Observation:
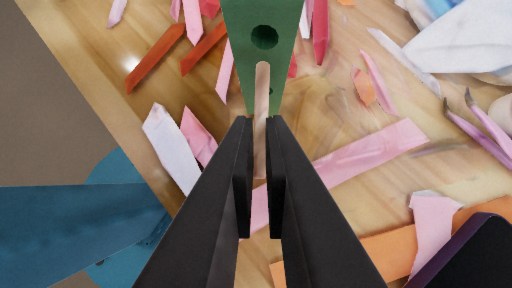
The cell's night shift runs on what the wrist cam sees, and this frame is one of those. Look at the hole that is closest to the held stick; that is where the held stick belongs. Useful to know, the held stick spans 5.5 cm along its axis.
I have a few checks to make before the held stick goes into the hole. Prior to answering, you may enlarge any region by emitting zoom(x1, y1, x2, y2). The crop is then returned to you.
zoom(200, 0, 330, 130)
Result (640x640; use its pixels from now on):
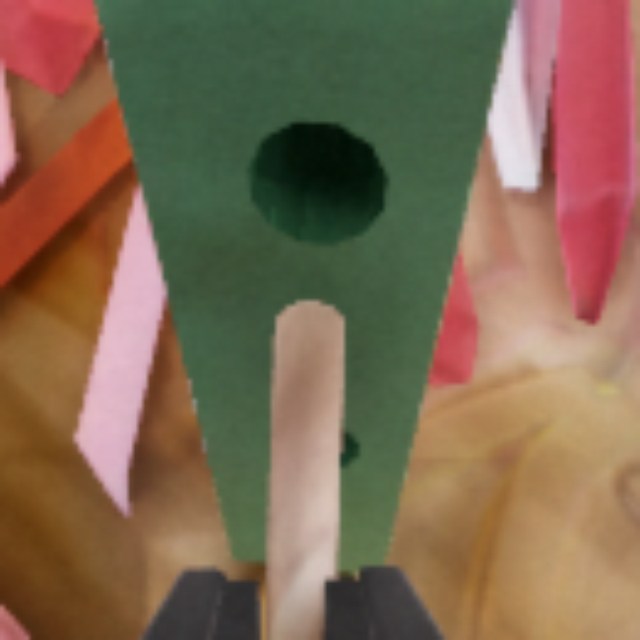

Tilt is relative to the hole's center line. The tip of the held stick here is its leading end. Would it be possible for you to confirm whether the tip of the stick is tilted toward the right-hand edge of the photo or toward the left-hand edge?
It is tilted toward the left-hand edge.

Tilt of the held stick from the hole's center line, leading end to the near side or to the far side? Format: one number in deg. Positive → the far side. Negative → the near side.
-12

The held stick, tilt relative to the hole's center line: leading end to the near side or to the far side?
near side

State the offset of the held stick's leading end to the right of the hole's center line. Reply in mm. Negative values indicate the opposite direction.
1

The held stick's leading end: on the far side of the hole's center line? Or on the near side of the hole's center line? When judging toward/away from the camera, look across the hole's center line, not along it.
far side

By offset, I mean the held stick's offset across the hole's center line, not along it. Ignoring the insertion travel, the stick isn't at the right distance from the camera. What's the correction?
Bring it closer to the camera.
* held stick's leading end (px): (310, 316)
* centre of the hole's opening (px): (317, 188)
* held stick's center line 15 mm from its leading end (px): (304, 469)
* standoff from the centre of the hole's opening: 8 mm
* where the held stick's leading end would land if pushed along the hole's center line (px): (321, 243)
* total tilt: 14 degrees
